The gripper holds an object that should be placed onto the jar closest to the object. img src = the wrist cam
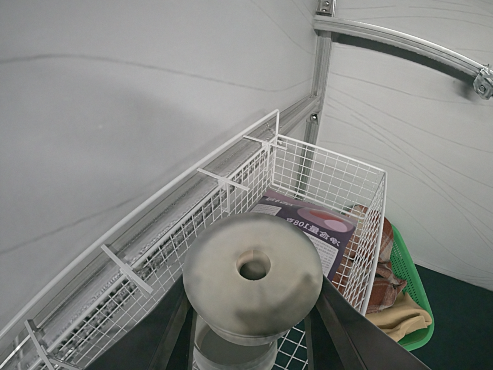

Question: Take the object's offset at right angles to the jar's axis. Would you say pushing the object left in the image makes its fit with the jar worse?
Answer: No
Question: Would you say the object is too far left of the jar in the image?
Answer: No
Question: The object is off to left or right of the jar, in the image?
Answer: Right
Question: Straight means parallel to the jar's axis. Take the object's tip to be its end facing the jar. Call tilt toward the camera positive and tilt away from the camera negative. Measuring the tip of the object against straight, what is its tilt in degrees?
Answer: -6.2°
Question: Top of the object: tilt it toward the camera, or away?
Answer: Away
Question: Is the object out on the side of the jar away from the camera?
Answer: Yes
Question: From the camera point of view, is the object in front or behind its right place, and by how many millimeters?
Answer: Behind, 10.4 mm
